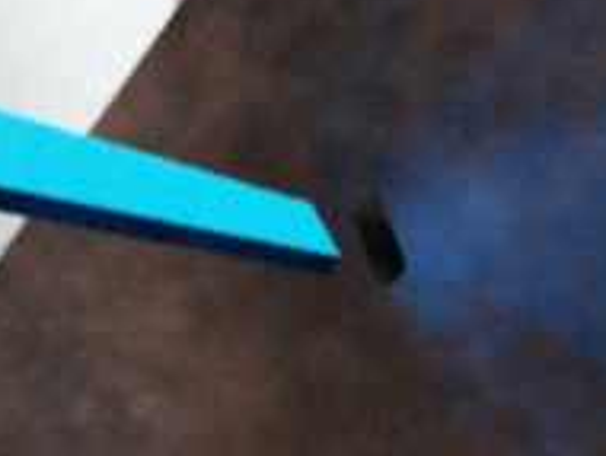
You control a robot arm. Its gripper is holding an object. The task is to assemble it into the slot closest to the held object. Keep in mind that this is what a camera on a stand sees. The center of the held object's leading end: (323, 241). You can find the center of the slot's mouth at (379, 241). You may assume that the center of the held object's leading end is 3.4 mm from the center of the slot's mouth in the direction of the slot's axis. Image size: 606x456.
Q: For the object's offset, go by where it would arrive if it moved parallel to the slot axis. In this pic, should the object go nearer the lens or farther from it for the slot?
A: Nearer
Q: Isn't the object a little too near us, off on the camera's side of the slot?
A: No
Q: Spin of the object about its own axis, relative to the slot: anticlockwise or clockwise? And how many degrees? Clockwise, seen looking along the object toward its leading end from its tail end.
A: 1 degree anticlockwise
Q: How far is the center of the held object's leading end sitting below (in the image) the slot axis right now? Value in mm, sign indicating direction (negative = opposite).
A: 1.0
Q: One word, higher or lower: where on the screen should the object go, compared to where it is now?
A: higher
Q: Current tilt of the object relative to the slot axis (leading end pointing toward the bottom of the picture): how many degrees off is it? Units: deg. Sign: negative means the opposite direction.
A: 1
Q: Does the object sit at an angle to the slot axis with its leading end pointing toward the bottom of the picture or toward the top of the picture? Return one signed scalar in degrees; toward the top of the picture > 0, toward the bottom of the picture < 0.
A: -1
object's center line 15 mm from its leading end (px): (180, 205)
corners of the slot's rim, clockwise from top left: (376, 188), (407, 268), (382, 294), (351, 215)
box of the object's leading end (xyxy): [306, 206, 341, 276]
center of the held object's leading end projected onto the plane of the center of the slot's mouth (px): (354, 247)
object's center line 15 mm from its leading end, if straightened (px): (176, 209)
